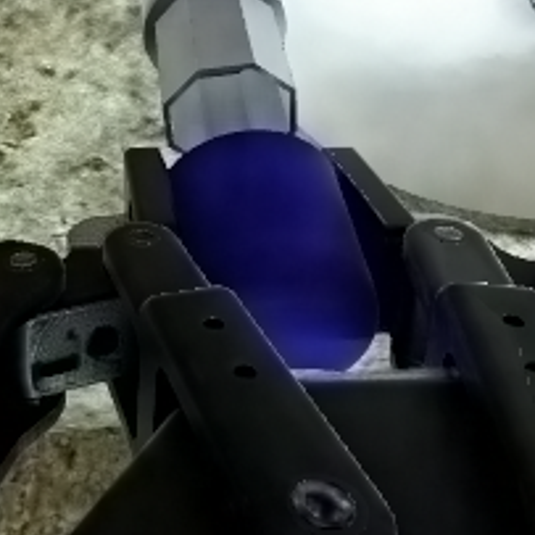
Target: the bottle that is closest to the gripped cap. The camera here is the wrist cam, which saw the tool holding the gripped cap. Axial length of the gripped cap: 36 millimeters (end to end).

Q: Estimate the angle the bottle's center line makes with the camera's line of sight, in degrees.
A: 40°
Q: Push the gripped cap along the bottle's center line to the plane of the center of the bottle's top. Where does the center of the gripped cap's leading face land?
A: (233, 135)
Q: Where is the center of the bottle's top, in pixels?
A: (230, 119)
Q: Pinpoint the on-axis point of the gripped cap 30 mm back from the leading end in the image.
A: (274, 321)
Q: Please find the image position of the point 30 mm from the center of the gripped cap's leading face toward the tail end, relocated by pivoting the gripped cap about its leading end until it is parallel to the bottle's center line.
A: (270, 323)
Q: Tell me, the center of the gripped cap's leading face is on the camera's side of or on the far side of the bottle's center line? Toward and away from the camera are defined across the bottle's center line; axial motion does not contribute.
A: far side
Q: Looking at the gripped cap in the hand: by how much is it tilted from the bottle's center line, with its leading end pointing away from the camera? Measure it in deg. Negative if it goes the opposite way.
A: +1
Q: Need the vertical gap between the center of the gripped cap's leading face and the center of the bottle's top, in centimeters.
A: 1.95 cm
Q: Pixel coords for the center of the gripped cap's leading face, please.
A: (246, 199)
